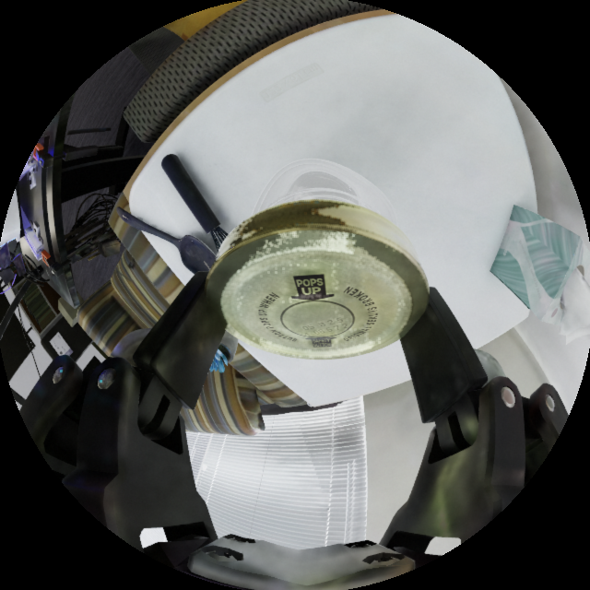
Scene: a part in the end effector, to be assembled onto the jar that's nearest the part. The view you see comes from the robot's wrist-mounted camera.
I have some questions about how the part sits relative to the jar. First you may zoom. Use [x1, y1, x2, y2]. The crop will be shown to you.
[140, 70, 490, 420]
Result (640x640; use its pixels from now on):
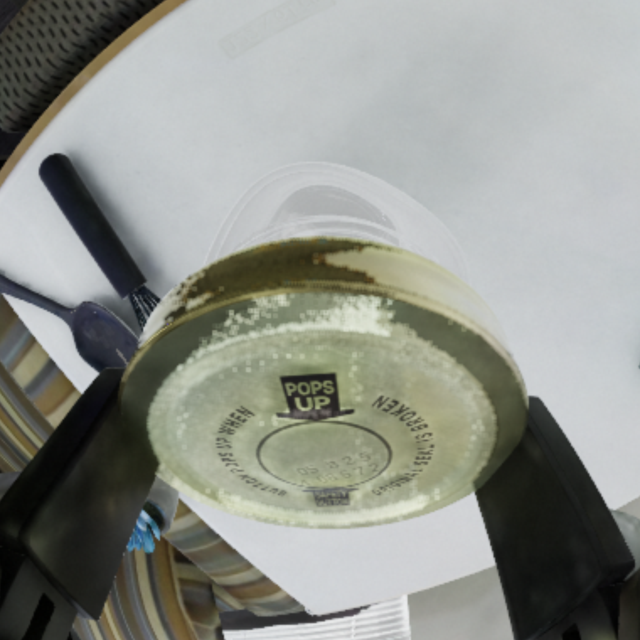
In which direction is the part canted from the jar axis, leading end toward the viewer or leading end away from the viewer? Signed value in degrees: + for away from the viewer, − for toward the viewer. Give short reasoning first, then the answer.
If it were straight, the part would be seen about 33° from end-on
It's seen about 53° from end-on
Its tail end leans 53 - 33 = 20° away from the viewer, so its leading end points toward the viewer
Answer: -20
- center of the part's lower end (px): (323, 408)
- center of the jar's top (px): (330, 373)
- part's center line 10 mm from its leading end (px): (322, 458)
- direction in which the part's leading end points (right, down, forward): [0.08, -0.80, 0.60]
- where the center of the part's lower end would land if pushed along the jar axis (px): (324, 373)
